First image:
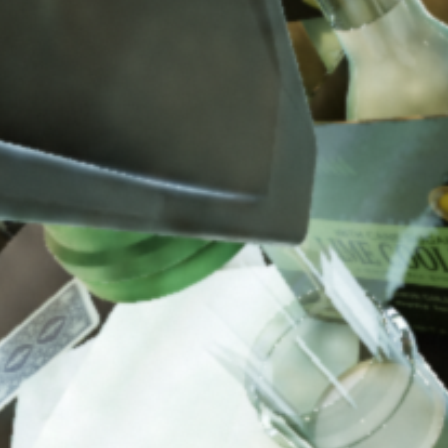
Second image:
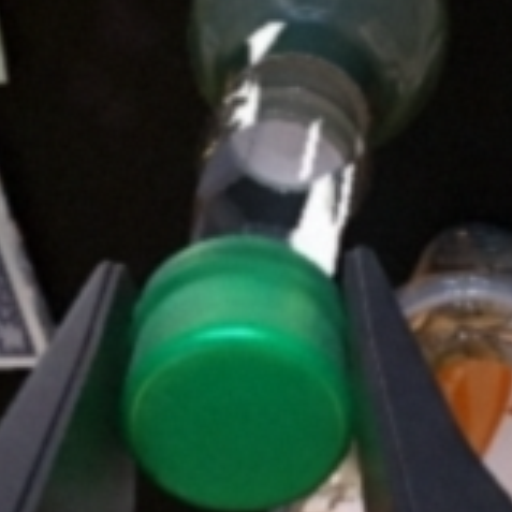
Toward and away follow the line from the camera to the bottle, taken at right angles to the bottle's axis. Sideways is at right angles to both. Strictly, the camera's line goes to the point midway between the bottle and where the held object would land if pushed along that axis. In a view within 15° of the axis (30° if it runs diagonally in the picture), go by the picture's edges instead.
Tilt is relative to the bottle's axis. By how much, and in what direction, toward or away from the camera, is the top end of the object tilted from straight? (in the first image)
4.6° toward the camera

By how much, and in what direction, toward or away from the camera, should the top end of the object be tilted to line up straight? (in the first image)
4.6° away from the camera

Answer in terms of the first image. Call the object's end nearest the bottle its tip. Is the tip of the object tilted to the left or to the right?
The tip is tilted to the left.

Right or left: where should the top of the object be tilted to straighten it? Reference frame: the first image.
left

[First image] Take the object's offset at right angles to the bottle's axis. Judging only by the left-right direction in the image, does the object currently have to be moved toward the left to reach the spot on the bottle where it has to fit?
No

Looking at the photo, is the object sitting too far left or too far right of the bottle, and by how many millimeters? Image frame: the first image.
Too far left, 2.3 mm

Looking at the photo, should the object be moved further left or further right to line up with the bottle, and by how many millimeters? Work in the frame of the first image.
Further right, 2.3 mm
